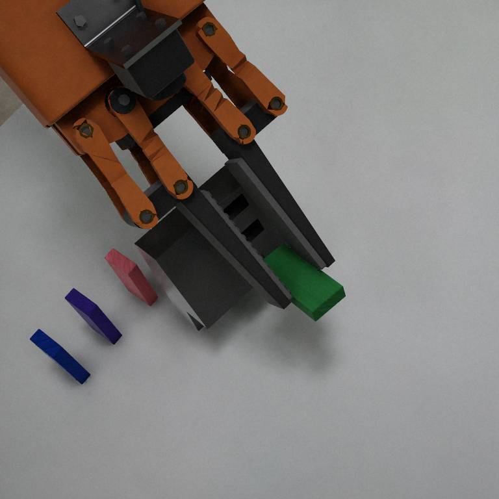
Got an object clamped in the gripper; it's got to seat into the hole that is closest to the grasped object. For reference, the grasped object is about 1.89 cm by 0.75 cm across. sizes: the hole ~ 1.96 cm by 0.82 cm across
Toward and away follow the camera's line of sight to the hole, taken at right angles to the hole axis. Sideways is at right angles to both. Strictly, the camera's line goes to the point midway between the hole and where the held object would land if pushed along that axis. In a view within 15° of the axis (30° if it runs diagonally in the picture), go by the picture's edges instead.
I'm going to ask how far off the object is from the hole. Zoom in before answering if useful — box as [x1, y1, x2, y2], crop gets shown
[190, 180, 360, 350]
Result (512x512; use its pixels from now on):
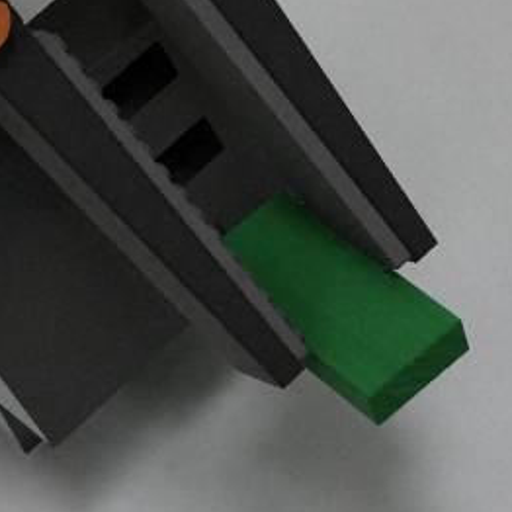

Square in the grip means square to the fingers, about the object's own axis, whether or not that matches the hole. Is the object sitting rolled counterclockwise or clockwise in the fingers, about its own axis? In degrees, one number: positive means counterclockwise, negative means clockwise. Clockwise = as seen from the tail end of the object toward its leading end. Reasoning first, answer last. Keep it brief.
Across its leading end, its midline runs from (199, 273) to (288, 202)
Square in the fingers, that would run from (201, 277) to (286, 198)
So it's rolled about 6° clockwise
Final answer: -6

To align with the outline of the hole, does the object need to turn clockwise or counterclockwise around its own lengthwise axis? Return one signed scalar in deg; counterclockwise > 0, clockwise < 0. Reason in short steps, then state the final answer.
Across its leading end, its midline runs from (199, 273) to (288, 202)
Matched to the hole, that would run from (200, 276) to (287, 199)
So it's rolled about 5° clockwise
Final answer: +5

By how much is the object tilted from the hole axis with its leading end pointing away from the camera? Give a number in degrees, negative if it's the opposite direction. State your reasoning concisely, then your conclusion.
If it were straight, the object would be seen about 41° from end-on
It's seen about 51° from end-on
Its tail end leans 51 - 41 = 10° away from the camera, so its leading end points towards the camera
Final answer: -10

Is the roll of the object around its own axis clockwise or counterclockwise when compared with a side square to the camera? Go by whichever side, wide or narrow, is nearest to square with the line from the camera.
clockwise

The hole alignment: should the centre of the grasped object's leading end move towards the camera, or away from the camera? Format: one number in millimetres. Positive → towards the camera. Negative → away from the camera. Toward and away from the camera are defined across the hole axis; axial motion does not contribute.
-1.4

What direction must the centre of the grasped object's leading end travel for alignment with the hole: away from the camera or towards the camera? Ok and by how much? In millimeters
1.4 mm away

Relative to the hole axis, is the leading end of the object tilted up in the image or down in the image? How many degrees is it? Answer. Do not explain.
5 degrees up

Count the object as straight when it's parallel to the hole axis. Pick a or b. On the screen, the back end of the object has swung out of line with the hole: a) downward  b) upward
a

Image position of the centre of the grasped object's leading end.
(244, 237)

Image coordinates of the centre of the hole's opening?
(172, 169)

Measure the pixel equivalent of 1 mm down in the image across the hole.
5.9

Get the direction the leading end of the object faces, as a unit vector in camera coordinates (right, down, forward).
[-0.60, -0.47, 0.65]

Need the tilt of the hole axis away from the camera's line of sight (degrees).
38

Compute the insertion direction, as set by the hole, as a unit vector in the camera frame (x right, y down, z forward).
[-0.53, -0.33, 0.78]

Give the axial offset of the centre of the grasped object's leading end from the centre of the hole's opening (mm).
26.6

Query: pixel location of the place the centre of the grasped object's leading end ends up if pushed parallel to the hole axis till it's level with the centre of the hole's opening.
(156, 183)

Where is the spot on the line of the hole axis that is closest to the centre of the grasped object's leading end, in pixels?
(261, 222)

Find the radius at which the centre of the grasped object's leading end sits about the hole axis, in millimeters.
3.8
